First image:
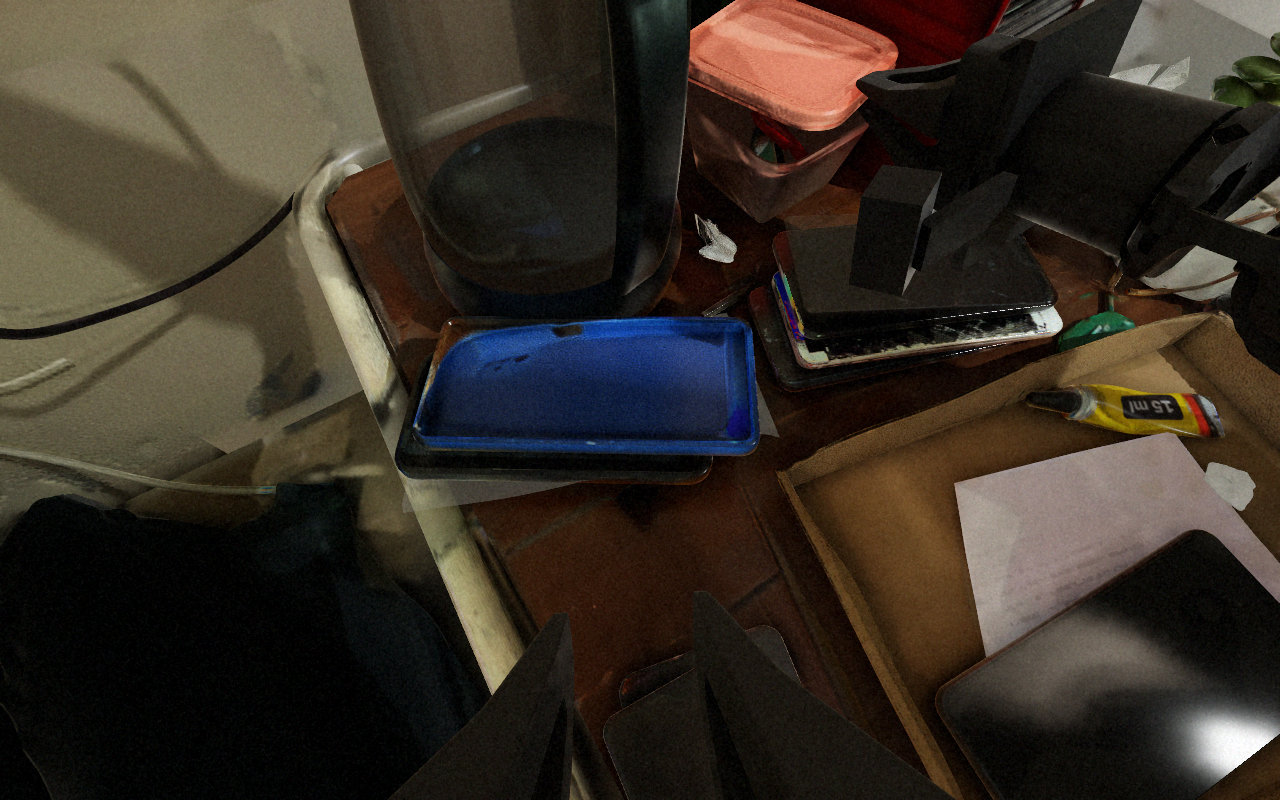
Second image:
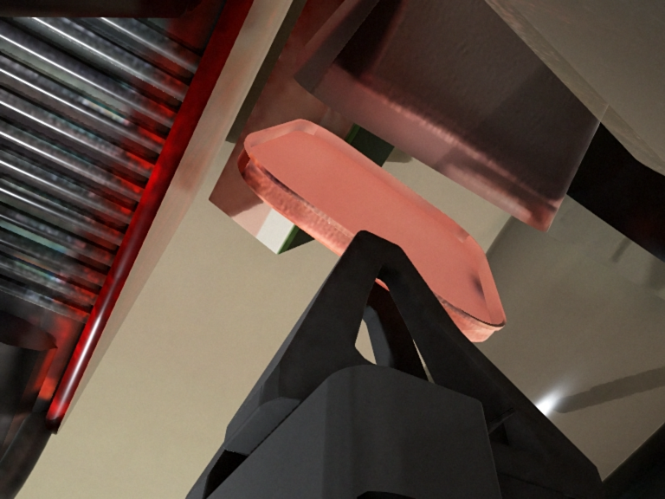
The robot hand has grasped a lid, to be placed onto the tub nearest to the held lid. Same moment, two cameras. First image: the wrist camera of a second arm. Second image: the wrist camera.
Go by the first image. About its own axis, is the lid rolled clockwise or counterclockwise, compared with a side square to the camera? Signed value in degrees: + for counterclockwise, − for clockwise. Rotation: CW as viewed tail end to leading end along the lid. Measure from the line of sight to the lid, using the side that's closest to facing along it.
-23
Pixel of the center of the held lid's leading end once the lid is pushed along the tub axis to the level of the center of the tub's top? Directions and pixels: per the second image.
(427, 144)
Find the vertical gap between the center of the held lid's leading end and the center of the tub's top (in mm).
27.4
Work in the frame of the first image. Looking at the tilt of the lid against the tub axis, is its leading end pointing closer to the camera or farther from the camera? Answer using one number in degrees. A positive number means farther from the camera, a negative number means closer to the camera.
-3
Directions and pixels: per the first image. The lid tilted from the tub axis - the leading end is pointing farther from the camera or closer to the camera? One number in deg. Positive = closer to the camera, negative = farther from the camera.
3
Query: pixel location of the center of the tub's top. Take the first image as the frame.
(778, 98)
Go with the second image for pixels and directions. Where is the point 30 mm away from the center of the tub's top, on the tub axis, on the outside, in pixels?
(367, 197)
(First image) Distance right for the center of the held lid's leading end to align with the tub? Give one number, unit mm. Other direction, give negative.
1.5
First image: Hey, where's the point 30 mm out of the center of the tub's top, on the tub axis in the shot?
(789, 50)
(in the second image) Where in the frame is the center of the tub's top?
(409, 131)
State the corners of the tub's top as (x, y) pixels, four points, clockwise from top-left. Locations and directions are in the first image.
(668, 89), (778, 36), (892, 108), (778, 174)
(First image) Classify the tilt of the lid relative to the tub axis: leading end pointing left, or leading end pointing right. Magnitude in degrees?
1 degree left
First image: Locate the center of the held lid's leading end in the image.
(784, 62)
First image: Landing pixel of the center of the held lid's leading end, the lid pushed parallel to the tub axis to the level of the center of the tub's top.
(774, 106)
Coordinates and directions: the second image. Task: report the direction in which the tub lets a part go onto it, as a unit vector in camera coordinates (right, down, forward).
[0.50, -0.78, -0.37]
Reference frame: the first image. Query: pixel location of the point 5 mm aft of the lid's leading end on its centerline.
(786, 53)
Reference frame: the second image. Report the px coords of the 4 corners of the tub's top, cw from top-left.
(297, 50), (472, 156), (568, 249), (288, 84)
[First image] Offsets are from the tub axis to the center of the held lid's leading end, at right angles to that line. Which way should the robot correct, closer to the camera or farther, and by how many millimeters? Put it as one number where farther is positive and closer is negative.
+8.1 mm
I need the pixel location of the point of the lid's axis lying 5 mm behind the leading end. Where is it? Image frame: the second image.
(379, 213)
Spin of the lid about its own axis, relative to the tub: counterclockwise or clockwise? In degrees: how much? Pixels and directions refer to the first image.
15 degrees counterclockwise
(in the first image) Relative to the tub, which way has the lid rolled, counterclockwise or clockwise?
Counterclockwise
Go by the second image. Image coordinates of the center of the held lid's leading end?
(387, 203)
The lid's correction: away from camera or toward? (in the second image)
Away from the camera.
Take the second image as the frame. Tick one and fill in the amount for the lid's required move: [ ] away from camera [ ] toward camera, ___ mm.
Away from camera, 1.5 mm
